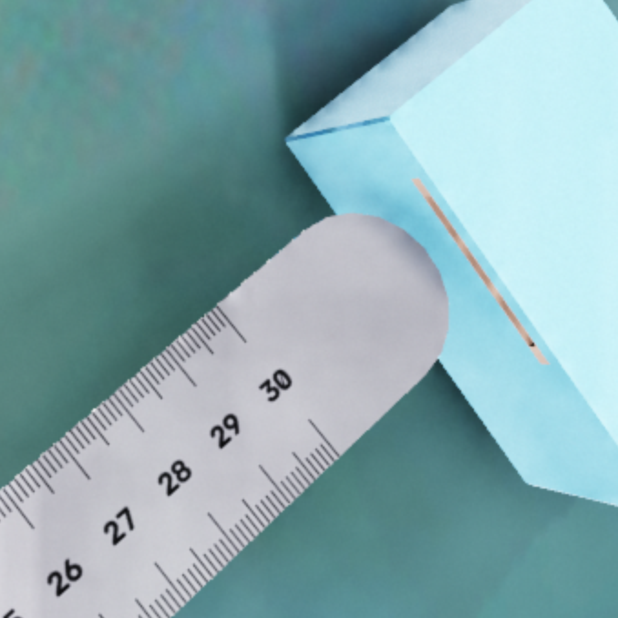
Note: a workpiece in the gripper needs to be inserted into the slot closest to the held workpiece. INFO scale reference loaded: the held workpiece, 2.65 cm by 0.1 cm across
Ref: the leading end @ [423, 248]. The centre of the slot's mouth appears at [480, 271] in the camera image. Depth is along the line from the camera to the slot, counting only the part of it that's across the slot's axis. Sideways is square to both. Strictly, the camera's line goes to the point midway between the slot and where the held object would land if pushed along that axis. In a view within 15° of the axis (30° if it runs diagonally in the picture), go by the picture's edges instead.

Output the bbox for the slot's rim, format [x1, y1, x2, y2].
[424, 195, 536, 346]
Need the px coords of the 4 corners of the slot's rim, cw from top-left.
[424, 196], [430, 195], [536, 346], [529, 346]
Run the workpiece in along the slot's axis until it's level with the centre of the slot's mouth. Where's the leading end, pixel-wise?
[437, 236]
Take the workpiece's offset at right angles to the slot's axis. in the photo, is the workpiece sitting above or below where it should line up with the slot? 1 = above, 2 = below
1
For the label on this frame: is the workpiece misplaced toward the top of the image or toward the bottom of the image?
Top
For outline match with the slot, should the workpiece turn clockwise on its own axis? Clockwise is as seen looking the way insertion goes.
yes
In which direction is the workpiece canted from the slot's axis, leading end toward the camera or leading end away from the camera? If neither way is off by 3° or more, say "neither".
away
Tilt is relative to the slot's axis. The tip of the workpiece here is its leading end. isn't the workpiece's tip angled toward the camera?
no
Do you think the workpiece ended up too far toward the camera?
No
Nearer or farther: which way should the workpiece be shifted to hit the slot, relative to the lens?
Nearer
